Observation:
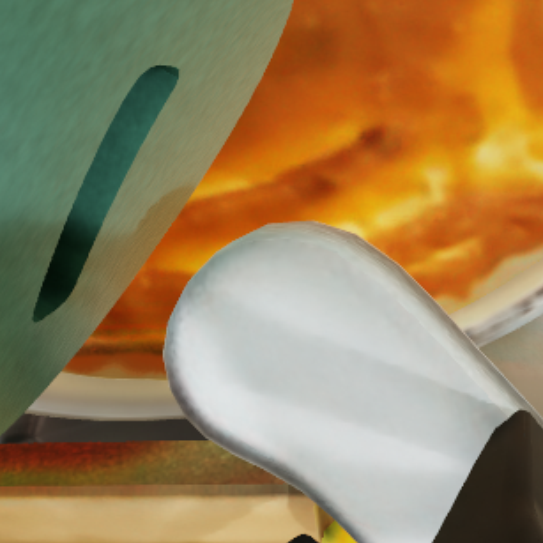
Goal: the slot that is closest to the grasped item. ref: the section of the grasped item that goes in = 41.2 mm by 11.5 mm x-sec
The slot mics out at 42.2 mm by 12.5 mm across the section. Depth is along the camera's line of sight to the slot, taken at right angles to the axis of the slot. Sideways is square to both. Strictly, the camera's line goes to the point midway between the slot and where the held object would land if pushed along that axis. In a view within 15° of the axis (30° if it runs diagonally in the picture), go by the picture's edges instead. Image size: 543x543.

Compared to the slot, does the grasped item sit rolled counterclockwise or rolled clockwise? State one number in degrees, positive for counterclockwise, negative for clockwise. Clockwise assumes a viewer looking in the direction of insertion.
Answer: 10

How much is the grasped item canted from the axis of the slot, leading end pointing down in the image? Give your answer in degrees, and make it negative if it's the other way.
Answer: -12

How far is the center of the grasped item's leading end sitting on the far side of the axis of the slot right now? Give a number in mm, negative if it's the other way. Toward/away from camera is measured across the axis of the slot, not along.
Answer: -0.4

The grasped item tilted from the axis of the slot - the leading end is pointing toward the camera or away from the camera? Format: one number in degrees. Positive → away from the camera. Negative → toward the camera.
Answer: -1

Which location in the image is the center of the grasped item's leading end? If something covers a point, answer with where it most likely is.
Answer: x=204, y=266

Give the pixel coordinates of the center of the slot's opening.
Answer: x=95, y=200

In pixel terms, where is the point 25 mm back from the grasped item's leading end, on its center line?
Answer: x=327, y=398

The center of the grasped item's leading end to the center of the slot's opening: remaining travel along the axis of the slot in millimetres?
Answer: 18.8 mm

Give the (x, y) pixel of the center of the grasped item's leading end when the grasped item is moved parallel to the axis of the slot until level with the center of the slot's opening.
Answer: x=96, y=196

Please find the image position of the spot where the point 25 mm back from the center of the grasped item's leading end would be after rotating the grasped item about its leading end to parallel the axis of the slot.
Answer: x=353, y=370

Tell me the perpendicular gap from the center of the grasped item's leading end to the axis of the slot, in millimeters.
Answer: 0.7 mm
